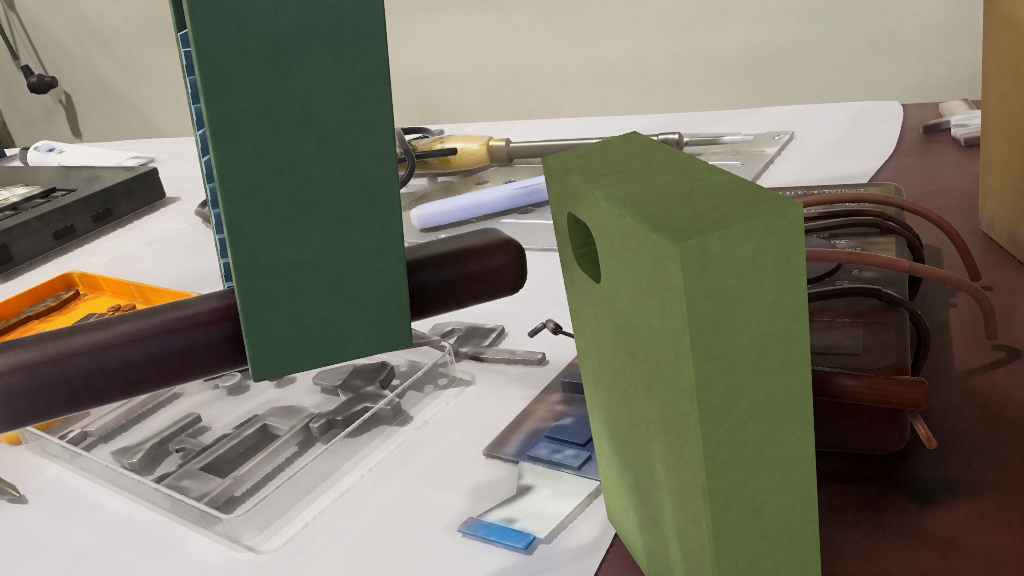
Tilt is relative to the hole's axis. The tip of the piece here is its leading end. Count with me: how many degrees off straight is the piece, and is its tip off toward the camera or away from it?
9 degrees, away from the camera.
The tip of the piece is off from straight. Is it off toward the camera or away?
away
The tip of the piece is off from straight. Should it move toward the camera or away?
toward
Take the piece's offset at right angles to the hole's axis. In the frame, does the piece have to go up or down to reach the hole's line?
It has to go down in the frame.
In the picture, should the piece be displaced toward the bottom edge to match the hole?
Yes
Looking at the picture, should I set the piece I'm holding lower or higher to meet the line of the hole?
lower
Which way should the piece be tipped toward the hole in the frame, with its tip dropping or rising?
rising
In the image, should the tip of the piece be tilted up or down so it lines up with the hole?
up
